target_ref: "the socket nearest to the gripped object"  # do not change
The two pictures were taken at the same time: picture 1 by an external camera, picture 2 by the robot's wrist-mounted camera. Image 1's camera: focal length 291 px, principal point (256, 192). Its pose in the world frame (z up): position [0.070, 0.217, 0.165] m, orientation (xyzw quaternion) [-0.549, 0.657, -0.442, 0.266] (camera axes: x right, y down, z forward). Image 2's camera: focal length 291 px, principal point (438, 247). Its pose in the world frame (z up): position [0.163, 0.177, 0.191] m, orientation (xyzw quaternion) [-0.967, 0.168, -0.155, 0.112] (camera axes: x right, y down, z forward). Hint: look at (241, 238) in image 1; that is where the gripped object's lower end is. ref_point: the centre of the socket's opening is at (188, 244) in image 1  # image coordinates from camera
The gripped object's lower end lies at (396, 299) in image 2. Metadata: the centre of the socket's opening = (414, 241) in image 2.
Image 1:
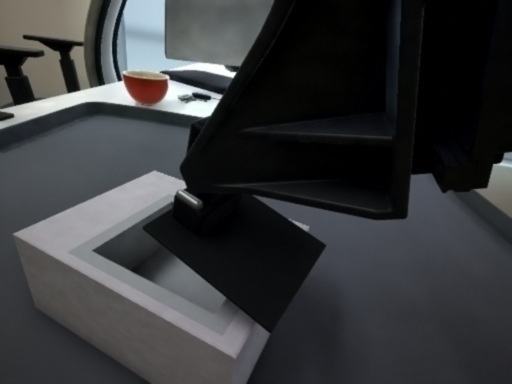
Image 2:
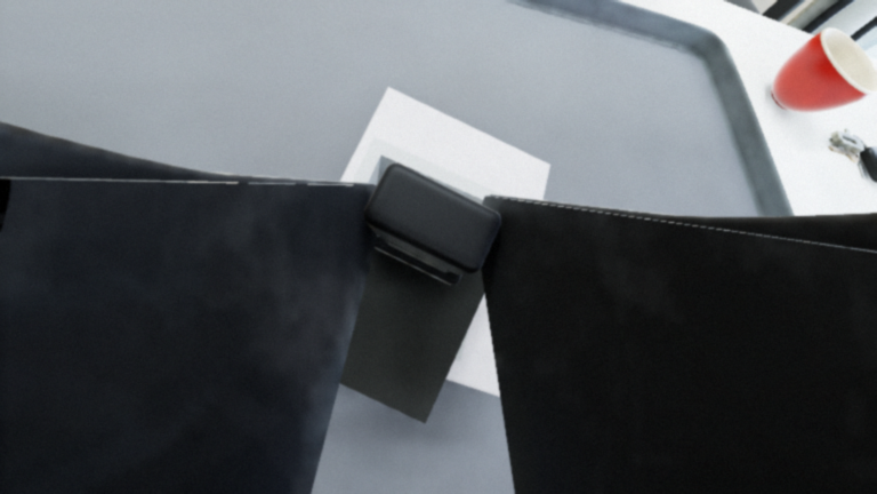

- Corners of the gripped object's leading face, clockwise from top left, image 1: (141, 229), (223, 178), (325, 247), (270, 334)
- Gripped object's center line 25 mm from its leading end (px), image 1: (255, 202)
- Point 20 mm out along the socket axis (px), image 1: (189, 214)
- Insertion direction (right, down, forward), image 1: [-0.14, 0.87, 0.47]
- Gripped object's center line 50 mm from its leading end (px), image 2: (382, 316)
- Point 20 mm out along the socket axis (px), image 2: (423, 227)
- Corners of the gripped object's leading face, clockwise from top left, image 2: (368, 185), (502, 251), (425, 421), (278, 352)
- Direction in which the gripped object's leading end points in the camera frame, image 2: [-0.08, 0.11, 0.99]
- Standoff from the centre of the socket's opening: 18.3 mm
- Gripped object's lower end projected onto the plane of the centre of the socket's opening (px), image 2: (390, 303)
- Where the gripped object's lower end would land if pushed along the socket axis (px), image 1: (237, 266)

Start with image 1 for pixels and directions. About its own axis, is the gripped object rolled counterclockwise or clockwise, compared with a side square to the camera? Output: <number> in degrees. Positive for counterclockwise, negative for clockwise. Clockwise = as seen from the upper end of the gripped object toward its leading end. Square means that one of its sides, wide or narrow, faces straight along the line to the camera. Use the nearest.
-19

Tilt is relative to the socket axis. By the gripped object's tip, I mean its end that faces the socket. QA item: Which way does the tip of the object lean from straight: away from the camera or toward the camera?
The tip leans 12° away from the camera.

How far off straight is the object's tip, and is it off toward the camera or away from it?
12°, away from the camera

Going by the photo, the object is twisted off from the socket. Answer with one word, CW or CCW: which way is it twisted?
CW

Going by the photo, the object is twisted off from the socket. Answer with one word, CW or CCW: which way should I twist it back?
CCW

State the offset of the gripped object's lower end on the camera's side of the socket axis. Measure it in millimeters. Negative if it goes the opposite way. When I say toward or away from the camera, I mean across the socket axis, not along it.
15.4

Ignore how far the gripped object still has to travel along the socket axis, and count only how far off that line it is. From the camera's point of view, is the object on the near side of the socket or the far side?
The near side.

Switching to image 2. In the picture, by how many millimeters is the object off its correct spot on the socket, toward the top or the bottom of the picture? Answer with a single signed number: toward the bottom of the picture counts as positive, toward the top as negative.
+29.8 mm
